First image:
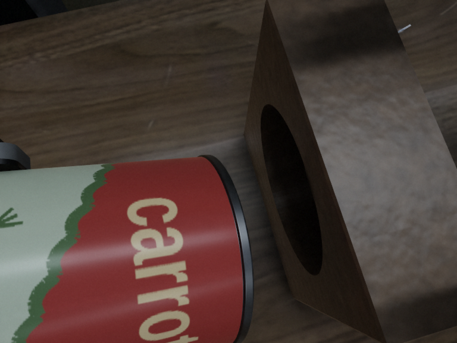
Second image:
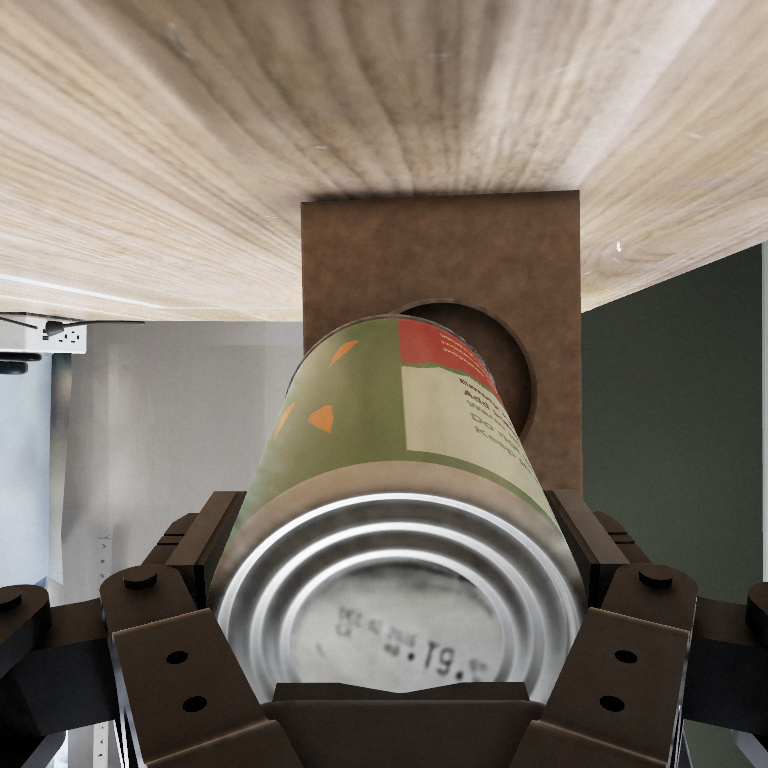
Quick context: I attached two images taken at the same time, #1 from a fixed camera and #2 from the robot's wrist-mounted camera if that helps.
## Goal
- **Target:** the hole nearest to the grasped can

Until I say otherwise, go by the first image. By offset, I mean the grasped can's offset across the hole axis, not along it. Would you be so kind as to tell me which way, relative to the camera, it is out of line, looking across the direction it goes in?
Toward the camera
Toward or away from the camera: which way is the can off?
Toward the camera
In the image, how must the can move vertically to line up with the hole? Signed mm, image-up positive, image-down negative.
+13.4 mm
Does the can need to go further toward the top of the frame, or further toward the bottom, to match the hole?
Further toward the top
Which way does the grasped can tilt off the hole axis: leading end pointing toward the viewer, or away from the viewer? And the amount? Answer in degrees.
away, 17°
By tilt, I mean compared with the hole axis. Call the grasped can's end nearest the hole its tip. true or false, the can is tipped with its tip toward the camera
false
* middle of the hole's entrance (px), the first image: (286, 189)
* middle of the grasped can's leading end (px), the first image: (215, 246)
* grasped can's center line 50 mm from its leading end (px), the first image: (64, 270)
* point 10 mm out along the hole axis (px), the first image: (262, 195)
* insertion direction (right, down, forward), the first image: [0.96, -0.26, 0.08]
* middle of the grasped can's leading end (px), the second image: (392, 419)
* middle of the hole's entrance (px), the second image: (439, 393)
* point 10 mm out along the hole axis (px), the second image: (439, 394)
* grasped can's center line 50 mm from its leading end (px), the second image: (394, 499)
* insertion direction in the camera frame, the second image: [0.11, -0.03, 0.99]
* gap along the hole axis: 32.4 mm
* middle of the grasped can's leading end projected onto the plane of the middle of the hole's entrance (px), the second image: (400, 412)
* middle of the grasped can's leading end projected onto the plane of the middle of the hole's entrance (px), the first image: (301, 222)
